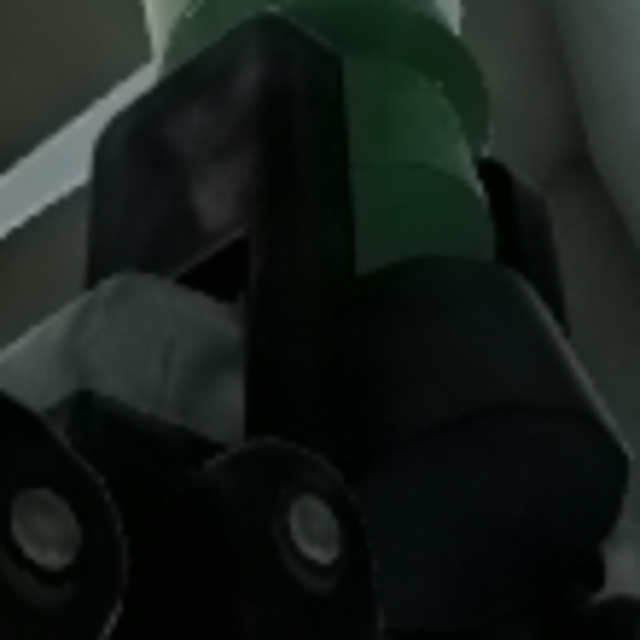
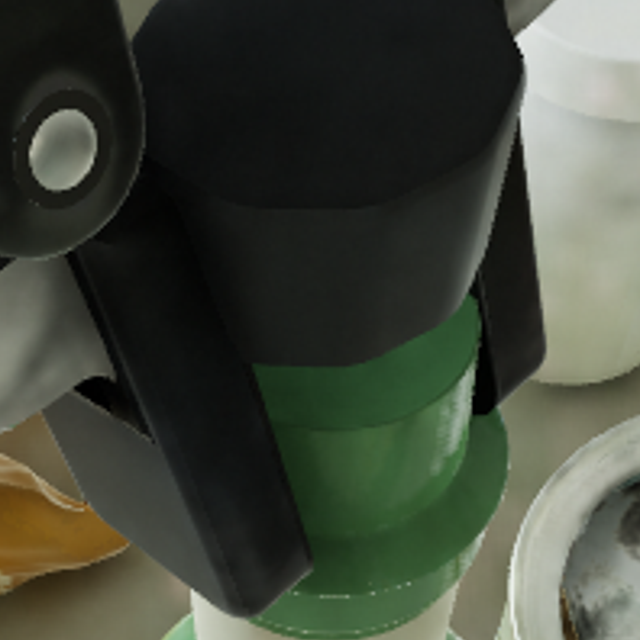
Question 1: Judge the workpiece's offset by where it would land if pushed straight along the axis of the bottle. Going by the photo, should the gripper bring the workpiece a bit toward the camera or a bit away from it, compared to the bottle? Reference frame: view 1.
A bit toward the camera, 2.3 mm.
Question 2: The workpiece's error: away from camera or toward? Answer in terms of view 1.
Away from the camera.
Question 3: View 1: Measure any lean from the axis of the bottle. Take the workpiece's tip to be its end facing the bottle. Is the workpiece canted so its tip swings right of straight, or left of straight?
Left
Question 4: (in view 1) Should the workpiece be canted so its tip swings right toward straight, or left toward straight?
Right
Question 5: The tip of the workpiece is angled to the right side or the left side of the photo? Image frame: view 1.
It is angled to the left side.
